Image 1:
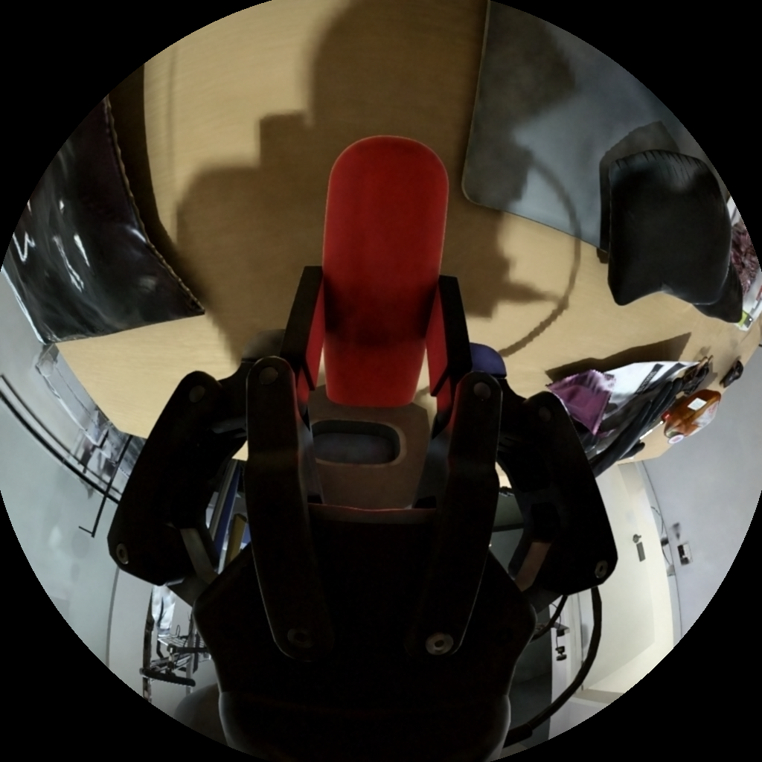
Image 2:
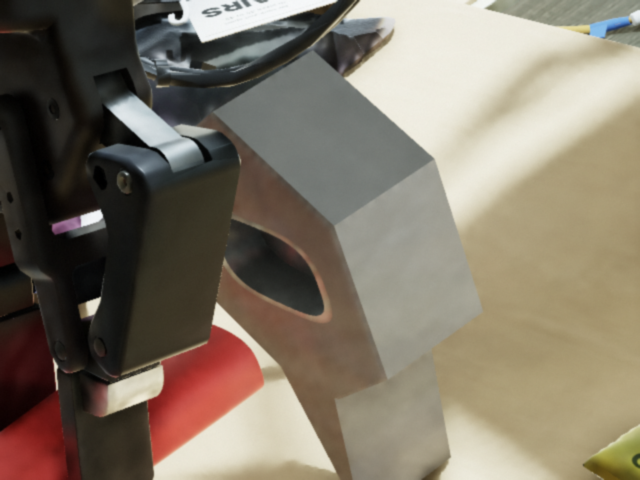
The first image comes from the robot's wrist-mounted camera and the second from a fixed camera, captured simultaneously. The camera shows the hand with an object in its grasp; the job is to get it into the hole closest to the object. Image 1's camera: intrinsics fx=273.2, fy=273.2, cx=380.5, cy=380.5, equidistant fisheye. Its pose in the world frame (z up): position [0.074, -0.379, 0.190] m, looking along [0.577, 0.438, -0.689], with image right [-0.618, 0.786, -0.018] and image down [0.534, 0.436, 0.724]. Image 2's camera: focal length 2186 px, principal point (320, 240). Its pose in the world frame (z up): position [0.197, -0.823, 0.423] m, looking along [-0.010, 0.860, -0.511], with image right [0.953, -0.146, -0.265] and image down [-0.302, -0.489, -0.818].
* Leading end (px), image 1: (370, 390)
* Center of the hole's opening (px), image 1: (353, 441)
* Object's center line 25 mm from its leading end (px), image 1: (373, 351)
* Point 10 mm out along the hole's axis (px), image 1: (355, 430)
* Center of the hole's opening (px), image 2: (267, 265)
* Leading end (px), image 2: (214, 348)
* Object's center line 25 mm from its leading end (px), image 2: (145, 398)
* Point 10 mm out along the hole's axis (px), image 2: (238, 284)
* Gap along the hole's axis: 20.7 mm
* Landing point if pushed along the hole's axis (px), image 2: (272, 309)
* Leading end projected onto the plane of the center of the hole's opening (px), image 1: (366, 416)

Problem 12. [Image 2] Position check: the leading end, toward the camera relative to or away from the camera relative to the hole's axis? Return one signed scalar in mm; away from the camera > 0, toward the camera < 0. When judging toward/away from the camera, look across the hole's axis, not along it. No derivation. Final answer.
13.9

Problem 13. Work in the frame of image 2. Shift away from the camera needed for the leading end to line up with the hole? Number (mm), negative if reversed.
-13.9

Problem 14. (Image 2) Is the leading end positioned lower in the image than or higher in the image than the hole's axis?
Lower

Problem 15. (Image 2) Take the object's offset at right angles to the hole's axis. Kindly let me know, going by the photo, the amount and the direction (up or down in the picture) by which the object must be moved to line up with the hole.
Up, 10.6 mm

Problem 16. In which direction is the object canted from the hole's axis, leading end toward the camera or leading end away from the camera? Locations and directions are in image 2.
Away

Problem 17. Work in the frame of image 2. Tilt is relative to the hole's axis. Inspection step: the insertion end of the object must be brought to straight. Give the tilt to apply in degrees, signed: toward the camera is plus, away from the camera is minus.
4°

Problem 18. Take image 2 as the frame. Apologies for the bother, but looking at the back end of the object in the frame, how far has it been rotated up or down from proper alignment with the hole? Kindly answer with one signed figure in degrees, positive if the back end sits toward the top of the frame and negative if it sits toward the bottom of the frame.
-2°

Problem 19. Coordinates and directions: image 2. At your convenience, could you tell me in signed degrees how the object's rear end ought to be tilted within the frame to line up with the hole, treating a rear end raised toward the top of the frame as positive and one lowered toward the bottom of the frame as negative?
+2°
